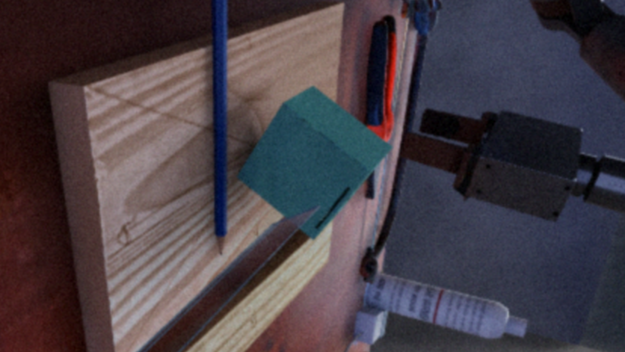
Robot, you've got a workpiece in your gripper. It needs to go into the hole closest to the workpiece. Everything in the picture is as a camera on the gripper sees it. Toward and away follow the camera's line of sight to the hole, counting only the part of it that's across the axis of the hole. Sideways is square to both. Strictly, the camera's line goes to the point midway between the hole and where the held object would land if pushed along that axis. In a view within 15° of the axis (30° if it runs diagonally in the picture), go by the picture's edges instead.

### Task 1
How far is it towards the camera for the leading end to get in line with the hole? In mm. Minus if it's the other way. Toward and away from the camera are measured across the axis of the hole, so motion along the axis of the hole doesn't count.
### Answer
8.8

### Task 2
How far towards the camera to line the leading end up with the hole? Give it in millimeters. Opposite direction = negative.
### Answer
8.8

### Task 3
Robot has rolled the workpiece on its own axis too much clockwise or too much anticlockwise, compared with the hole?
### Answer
clockwise

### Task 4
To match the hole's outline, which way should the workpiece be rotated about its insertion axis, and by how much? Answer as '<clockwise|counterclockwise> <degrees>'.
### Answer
counterclockwise 26
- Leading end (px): (295, 215)
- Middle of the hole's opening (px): (332, 208)
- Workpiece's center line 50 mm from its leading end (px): (256, 253)
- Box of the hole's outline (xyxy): [314, 186, 350, 229]
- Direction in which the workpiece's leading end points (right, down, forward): [0.50, -0.43, 0.75]
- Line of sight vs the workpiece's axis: 33°
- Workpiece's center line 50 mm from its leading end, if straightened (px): (256, 253)
